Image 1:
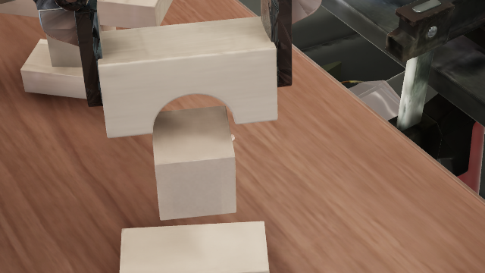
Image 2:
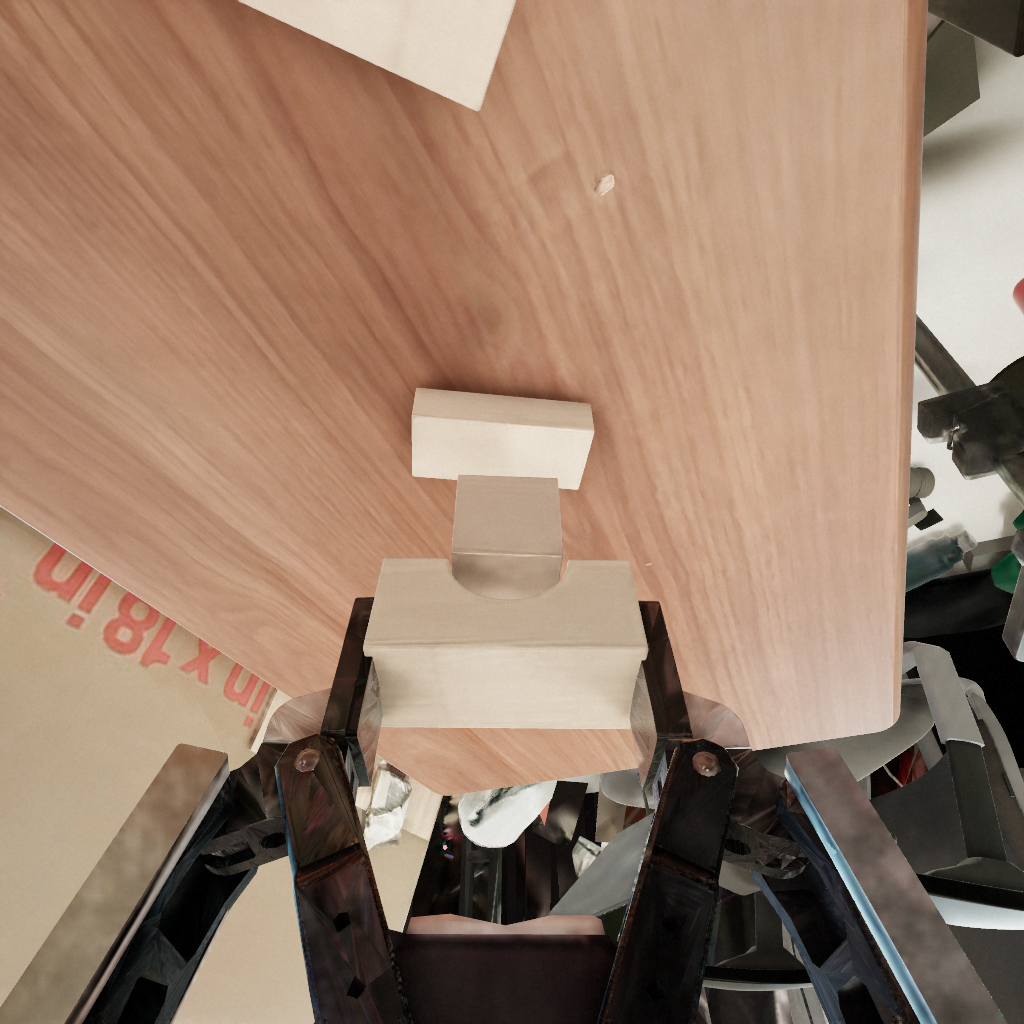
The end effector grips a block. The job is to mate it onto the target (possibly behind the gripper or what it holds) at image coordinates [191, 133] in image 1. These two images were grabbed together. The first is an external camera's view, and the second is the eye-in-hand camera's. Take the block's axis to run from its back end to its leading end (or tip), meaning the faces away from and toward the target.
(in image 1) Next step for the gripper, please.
Tilt the block's back end 11° nearer to the camera, pivoting on its leading end. Move the block 4.8 mm nearer to the camera. Then slide it straight on.
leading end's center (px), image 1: (189, 110)
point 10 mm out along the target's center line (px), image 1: (190, 112)
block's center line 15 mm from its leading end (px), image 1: (186, 74)
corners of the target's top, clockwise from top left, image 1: (149, 111), (226, 104), (236, 156), (153, 164)
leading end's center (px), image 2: (506, 599)
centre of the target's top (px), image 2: (505, 589)
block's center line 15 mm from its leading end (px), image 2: (505, 643)
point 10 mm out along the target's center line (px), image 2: (504, 620)
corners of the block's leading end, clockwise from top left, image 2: (383, 556), (629, 559), (616, 638), (394, 636)
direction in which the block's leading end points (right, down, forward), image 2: [0.00, -0.60, 0.80]
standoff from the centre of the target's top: 6.7 mm
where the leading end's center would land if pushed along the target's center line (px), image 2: (506, 578)
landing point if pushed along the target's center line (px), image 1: (190, 124)

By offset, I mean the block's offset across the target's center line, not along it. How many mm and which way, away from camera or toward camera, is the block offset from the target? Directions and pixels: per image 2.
4.8 mm toward the camera.

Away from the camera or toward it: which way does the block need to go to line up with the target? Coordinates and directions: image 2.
away
